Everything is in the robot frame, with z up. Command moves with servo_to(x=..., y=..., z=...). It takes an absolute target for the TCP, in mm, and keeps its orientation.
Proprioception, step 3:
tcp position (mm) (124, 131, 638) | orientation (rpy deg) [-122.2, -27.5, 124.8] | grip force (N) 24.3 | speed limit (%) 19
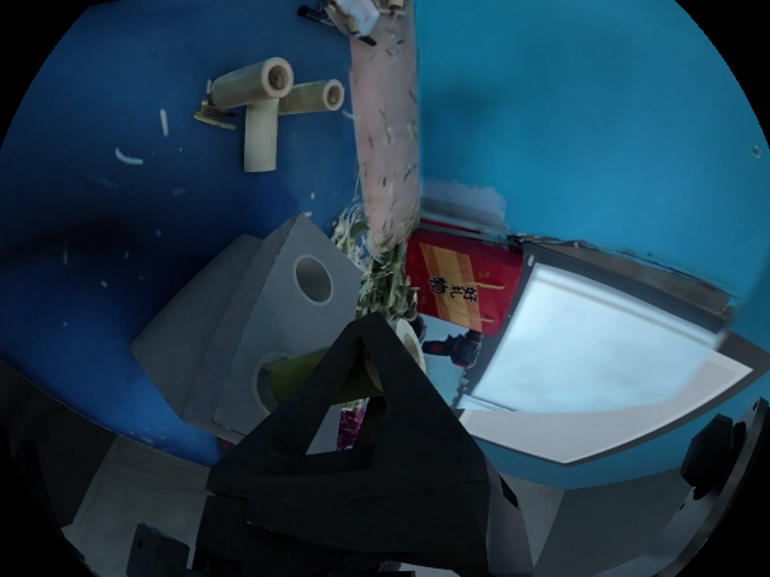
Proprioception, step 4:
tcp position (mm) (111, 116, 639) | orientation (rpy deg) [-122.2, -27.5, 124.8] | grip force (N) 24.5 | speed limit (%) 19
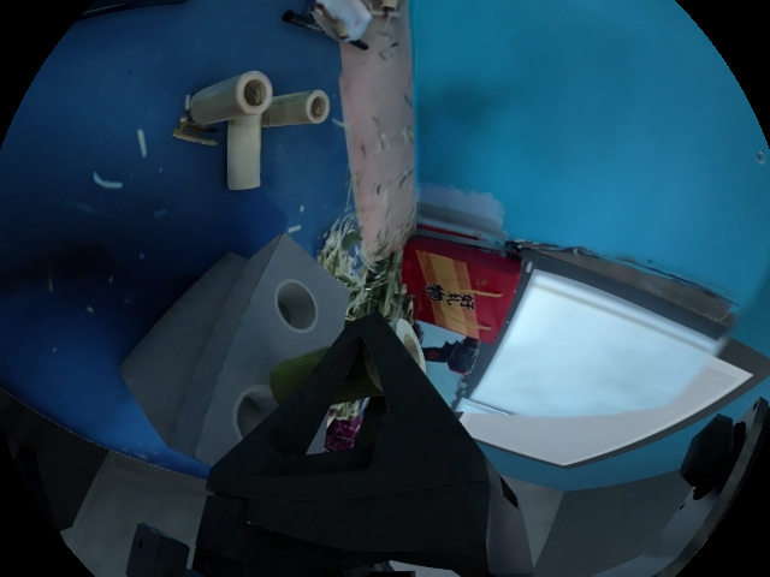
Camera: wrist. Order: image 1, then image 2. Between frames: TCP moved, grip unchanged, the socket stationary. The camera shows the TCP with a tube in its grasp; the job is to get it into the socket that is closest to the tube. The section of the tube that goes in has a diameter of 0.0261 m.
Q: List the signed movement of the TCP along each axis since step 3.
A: (-13, -15, 1)
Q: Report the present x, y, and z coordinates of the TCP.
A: (111, 116, 639)
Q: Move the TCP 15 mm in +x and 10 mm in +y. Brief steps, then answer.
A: Now at (111, 116, 639)
Move by (15, 10, 0)
x: 111 + 15 = 126
y: 116 + 10 = 126
z: 639 + 0 = 639
Answer: servo_to(x=126, y=126, z=639)
